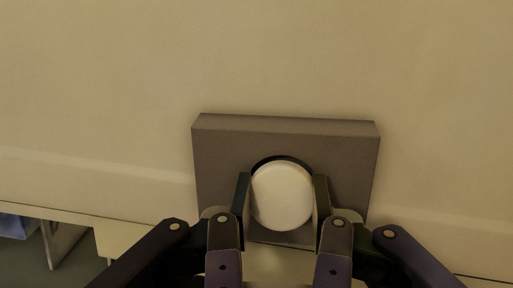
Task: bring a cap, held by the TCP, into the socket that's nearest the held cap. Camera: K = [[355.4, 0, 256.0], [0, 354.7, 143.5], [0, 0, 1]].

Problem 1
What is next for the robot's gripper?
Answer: Swing the cap's tail end 25.5 deg to the far side, pivoting on its leading end. Then push it straight in.
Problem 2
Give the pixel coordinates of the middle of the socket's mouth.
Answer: (282, 184)
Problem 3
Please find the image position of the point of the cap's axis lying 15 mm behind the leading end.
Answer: (281, 196)
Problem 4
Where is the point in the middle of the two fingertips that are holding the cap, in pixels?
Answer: (281, 187)
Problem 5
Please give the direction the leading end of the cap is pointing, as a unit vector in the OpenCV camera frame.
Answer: [0.09, -0.02, 1.00]
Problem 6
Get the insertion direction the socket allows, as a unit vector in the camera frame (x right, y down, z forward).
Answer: [0.12, -0.45, 0.89]
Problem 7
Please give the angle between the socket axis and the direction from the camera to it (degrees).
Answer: 33.2 deg
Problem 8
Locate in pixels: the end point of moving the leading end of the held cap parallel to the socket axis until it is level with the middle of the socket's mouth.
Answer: (282, 184)
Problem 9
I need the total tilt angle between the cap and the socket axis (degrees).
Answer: 25.5 deg
